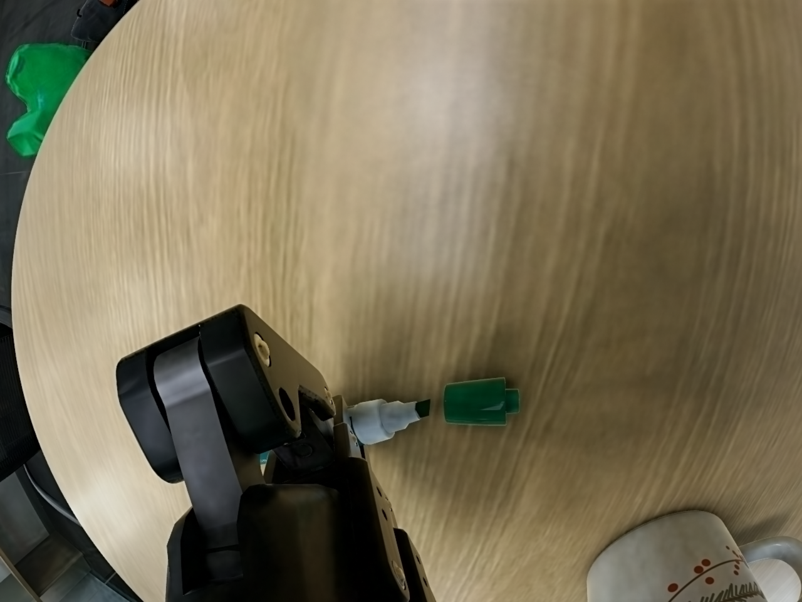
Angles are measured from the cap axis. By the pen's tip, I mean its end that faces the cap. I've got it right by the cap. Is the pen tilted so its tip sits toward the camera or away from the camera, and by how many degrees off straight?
Tip toward the camera, 5°
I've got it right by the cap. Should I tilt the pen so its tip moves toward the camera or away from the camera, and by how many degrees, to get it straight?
Tip away from the camera, 5°
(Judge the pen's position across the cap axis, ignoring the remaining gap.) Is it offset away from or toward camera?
Toward
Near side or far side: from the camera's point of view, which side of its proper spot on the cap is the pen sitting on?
Near side
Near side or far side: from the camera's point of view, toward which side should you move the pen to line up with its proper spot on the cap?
Far side
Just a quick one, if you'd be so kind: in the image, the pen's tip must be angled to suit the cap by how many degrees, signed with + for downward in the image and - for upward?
+14°
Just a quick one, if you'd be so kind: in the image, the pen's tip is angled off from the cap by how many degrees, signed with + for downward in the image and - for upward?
-14°
